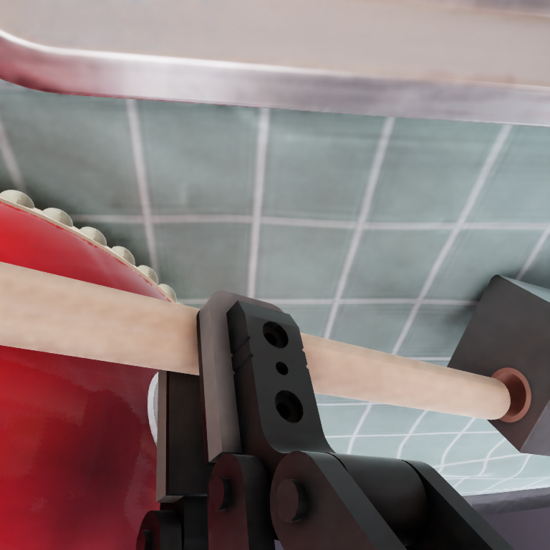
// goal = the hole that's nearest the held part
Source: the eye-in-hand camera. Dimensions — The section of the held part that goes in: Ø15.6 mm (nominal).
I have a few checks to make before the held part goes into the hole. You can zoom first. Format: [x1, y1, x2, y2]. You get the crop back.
[340, 310, 550, 520]
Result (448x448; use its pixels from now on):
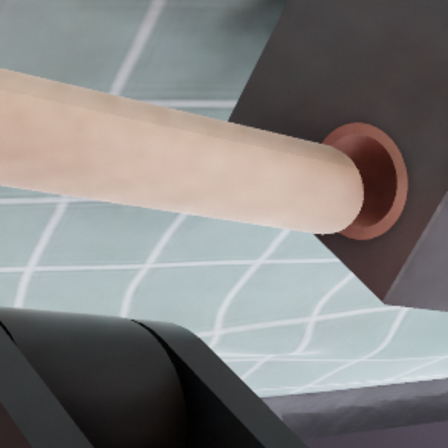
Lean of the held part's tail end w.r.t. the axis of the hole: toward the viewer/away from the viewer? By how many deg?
12 deg toward
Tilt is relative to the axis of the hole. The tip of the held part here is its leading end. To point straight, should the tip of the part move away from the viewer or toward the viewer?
toward
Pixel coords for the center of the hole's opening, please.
(357, 180)
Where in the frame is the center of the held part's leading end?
(329, 190)
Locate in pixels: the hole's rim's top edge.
(360, 134)
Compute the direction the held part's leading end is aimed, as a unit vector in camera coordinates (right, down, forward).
[0.82, 0.25, 0.52]
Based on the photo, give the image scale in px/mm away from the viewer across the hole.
4.6
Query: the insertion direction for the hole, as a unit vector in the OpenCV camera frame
[0.91, 0.22, 0.34]
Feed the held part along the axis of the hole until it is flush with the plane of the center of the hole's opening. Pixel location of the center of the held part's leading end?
(359, 195)
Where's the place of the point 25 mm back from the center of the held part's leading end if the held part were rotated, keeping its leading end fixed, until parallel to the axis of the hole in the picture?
(219, 172)
